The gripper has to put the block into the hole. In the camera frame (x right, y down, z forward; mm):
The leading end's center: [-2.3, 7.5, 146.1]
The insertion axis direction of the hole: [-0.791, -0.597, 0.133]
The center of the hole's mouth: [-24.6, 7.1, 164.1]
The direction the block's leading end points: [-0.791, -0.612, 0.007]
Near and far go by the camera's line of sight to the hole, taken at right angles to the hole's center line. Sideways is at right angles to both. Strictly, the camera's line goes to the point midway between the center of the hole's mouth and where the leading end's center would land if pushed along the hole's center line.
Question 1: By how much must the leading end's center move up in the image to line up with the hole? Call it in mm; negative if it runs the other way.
-12
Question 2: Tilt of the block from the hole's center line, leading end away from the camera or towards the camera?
Towards
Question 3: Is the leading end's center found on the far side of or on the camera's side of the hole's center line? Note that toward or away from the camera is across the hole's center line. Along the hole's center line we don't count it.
Camera's side
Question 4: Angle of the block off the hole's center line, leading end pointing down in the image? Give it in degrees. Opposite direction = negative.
0
